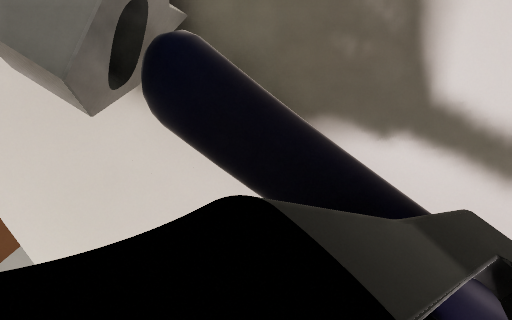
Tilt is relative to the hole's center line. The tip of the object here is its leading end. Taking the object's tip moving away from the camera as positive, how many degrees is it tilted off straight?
17°
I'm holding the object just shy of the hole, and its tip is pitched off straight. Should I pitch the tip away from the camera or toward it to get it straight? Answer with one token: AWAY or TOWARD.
TOWARD
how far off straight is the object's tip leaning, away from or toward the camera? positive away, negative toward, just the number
+17°
